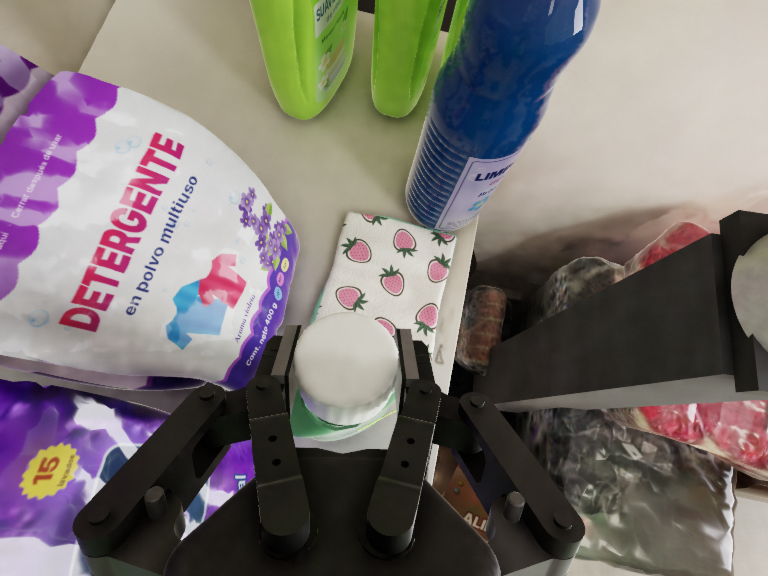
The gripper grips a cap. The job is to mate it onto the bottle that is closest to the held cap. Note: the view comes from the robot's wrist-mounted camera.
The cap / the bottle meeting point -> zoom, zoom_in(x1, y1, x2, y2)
zoom_in(260, 330, 430, 500)
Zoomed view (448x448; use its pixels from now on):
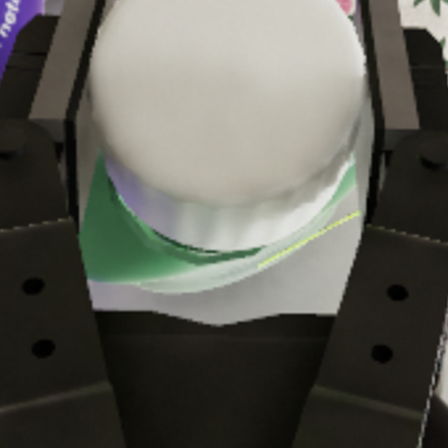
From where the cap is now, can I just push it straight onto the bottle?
No. Tilt the cap's upper end 10.1 deg down in the image, pivoting on its lower end. Shift the cap 3.1 mm left and 3.8 mm down in the image. Then slide it straight on.
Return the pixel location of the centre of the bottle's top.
[209, 155]
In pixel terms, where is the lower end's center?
[227, 131]
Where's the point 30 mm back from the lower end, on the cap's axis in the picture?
[230, 78]
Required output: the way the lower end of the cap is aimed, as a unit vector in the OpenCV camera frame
[-0.08, 0.44, 0.89]
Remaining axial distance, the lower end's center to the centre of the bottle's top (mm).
Hard to tell from nearly end-on: probably 0 to 14 mm. A side view would help.
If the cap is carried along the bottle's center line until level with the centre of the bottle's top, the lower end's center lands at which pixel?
[227, 133]
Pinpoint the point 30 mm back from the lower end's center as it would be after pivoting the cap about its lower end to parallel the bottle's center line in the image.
[227, 113]
